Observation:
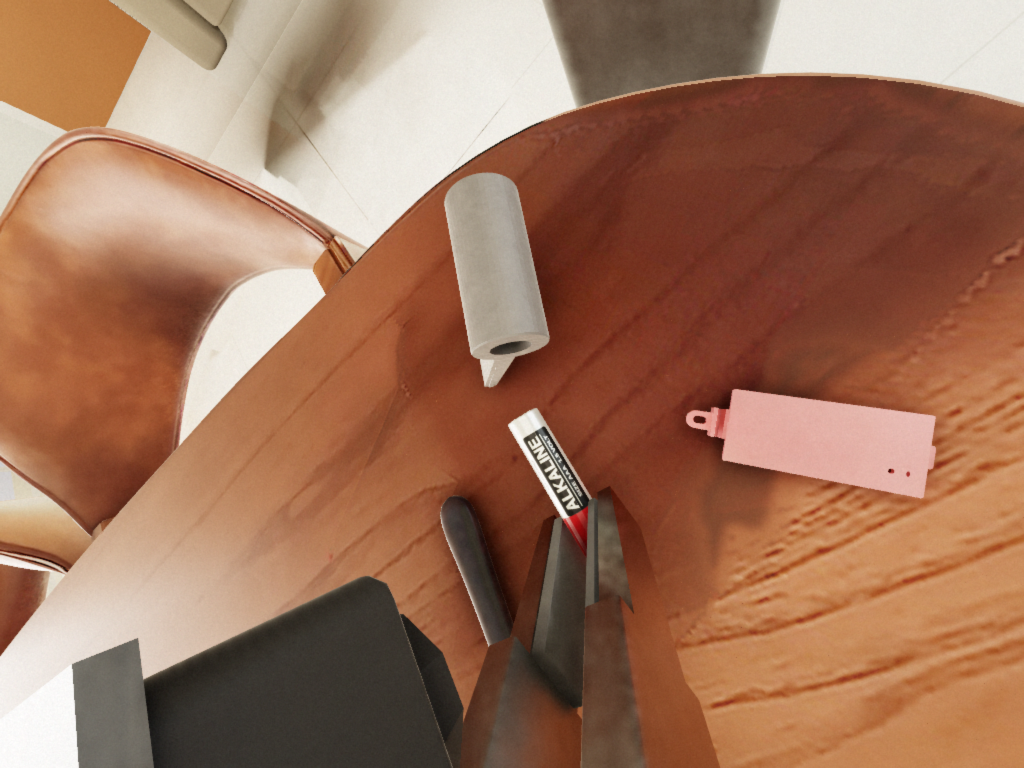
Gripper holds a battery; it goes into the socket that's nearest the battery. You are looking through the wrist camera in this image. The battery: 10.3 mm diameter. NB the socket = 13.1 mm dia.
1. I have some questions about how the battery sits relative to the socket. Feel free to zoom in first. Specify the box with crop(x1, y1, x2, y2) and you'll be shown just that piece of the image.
crop(390, 320, 640, 570)
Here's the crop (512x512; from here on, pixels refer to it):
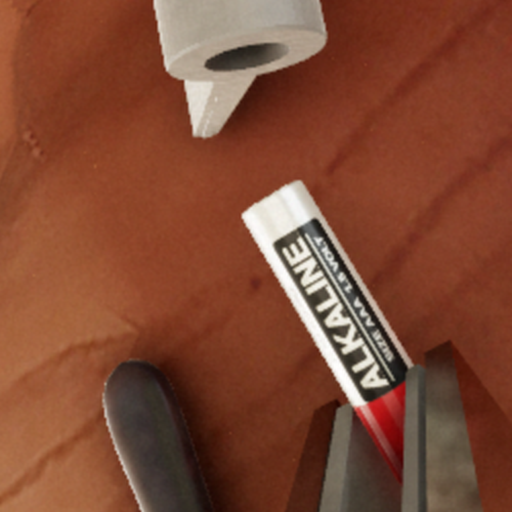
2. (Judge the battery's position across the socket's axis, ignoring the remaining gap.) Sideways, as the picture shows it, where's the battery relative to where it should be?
Too far left
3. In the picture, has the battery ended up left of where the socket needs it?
Yes
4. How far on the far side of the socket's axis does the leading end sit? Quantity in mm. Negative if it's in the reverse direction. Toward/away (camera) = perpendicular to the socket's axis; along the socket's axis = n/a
3
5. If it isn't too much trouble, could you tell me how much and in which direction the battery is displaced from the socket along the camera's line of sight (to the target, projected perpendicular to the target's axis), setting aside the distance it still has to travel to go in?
3 mm away from the camera
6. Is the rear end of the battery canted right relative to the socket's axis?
Yes
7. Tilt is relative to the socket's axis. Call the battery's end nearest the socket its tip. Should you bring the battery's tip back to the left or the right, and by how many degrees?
The right, 20°
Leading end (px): (270, 196)
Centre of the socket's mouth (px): (247, 57)
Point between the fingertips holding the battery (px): (410, 421)
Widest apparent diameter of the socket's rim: 88 px
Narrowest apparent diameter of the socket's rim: 23 px
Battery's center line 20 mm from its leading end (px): (341, 316)
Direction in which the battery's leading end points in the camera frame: [-0.51, -0.85, 0.15]
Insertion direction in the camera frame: [-0.19, -0.97, 0.16]
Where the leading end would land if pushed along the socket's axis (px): (244, 63)
